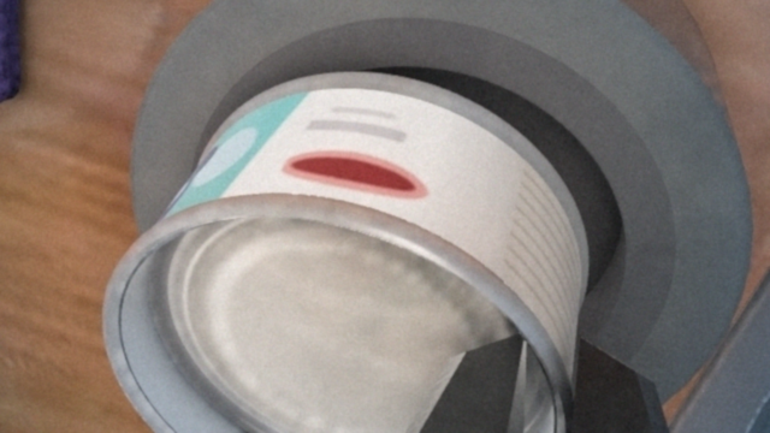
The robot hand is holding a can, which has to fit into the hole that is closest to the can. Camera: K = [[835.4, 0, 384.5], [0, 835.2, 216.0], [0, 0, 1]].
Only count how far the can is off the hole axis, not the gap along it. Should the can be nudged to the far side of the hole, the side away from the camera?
Yes
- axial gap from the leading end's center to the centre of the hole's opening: 3.8 mm
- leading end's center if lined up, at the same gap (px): (415, 265)

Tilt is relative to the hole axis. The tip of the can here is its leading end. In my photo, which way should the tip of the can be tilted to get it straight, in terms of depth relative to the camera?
Away from the camera

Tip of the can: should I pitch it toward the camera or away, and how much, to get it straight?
Away, 5.5°
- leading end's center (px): (384, 247)
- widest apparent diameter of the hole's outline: 403 px
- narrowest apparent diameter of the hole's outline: 323 px
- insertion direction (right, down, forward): [0.21, -0.54, 0.82]

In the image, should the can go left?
No

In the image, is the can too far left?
Yes
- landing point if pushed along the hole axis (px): (389, 234)
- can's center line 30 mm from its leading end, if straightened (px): (338, 373)
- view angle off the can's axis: 42.9 degrees
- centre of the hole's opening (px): (419, 252)
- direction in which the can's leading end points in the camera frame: [0.24, -0.61, 0.76]
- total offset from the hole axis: 6.0 mm
